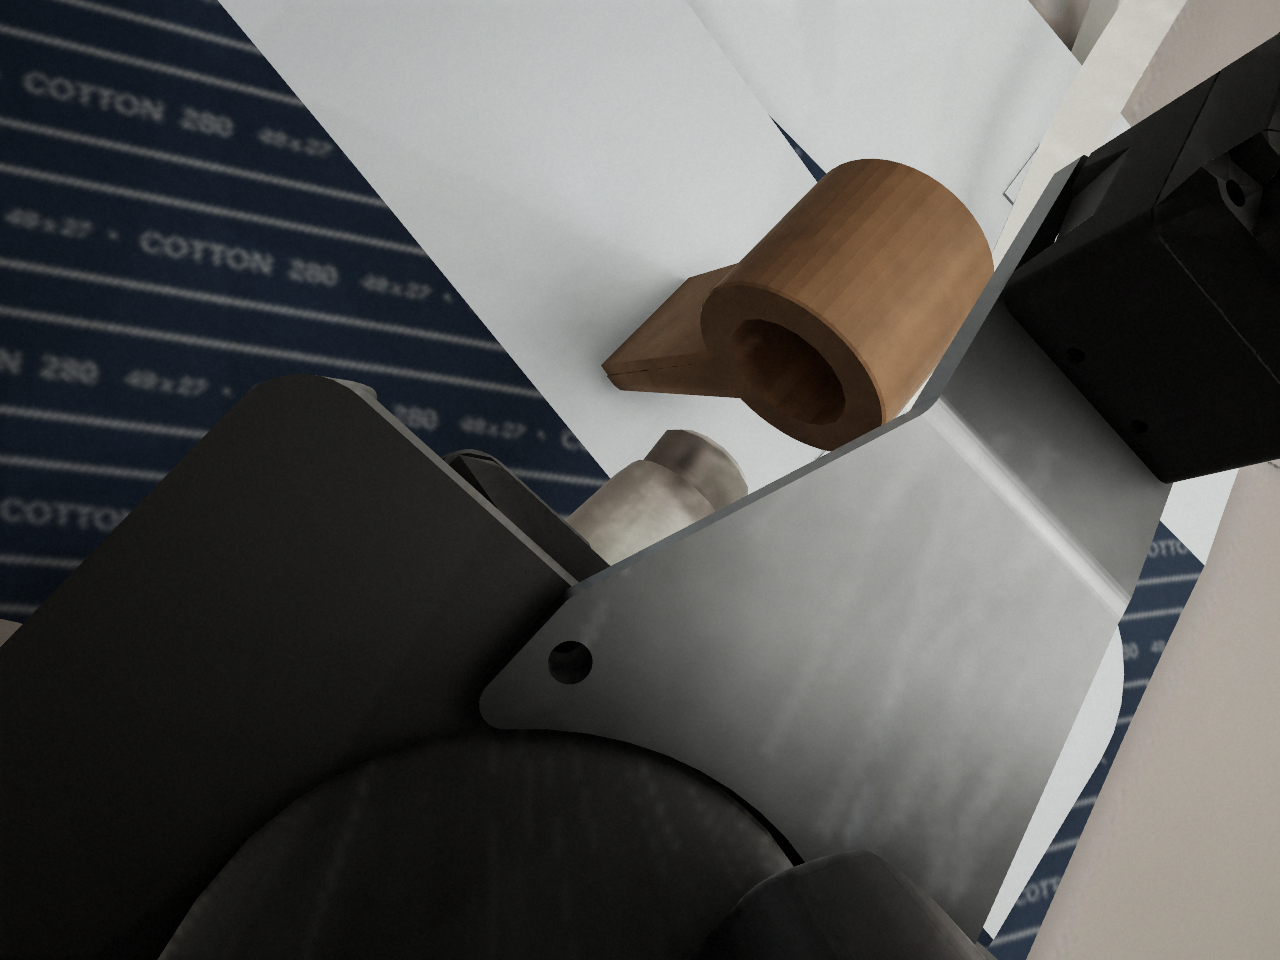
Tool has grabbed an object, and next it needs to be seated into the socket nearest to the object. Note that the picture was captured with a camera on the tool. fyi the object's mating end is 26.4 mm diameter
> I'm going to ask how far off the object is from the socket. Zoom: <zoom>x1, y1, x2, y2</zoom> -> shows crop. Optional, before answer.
<zoom>530, 180, 910, 560</zoom>
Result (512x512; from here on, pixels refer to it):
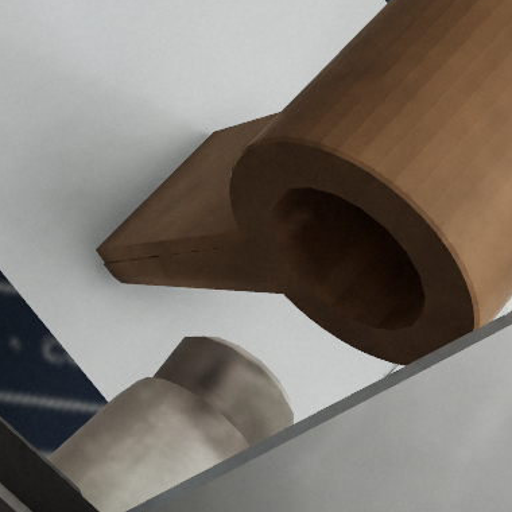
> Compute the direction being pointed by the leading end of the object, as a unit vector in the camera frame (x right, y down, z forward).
[0.61, -0.71, 0.36]
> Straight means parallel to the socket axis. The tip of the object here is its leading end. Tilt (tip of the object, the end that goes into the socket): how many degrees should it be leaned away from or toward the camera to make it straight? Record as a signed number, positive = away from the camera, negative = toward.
-3°
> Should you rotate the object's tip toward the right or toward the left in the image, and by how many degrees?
Toward the right, 2°
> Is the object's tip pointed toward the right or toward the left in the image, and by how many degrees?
Toward the left, 2°
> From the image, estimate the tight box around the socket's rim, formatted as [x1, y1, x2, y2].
[270, 187, 423, 330]
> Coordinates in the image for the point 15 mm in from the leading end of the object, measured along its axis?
[184, 447]
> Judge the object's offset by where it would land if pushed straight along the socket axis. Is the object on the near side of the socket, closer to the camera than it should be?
No
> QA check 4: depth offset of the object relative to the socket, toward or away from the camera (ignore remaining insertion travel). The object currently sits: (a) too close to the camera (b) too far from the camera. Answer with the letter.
b
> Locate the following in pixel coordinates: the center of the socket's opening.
[344, 261]
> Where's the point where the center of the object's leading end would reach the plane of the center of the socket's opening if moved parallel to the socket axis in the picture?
[314, 298]
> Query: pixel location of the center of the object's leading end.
[242, 379]
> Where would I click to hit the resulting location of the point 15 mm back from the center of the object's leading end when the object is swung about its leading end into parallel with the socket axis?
[181, 446]
